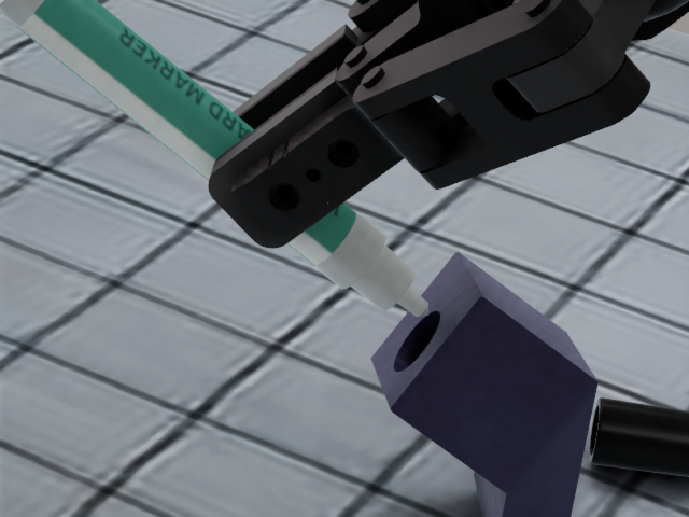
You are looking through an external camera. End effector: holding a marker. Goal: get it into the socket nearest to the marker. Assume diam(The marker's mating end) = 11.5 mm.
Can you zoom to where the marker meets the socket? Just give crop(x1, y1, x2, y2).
crop(270, 180, 540, 450)
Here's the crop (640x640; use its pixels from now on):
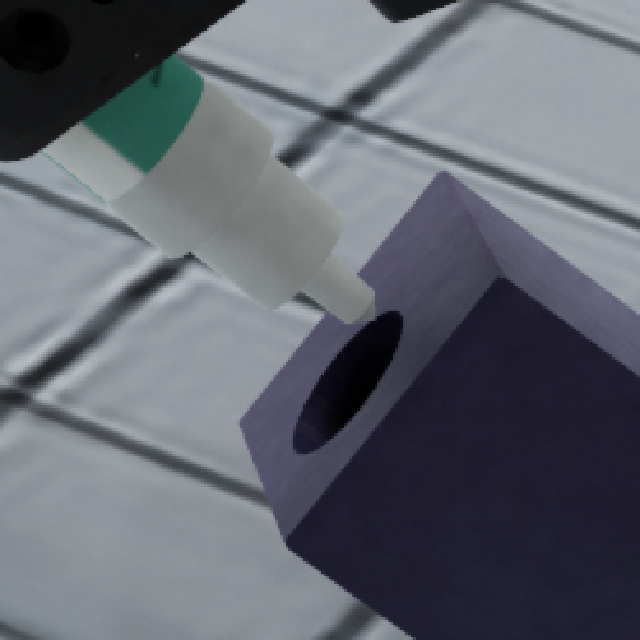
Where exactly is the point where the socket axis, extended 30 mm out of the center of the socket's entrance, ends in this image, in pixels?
[91, 196]
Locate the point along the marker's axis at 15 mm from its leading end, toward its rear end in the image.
[253, 221]
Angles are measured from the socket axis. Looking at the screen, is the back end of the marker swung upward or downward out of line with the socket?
upward
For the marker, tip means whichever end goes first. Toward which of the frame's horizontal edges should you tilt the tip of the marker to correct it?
Toward the top edge
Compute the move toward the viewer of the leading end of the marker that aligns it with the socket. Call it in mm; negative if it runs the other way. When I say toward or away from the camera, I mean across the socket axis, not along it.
-3.1
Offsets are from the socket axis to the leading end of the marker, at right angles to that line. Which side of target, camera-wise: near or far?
Near.
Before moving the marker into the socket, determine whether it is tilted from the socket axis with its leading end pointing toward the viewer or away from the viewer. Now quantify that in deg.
1 deg away
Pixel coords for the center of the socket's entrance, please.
[347, 382]
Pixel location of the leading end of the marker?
[375, 320]
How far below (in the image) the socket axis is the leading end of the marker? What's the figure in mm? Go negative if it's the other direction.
-6.1
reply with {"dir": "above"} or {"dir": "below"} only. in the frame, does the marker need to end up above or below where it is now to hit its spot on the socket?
{"dir": "below"}
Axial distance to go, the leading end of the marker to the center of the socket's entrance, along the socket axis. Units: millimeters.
2.3 mm
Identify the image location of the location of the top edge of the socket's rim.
[399, 311]
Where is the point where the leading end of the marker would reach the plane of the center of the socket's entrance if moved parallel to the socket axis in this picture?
[395, 334]
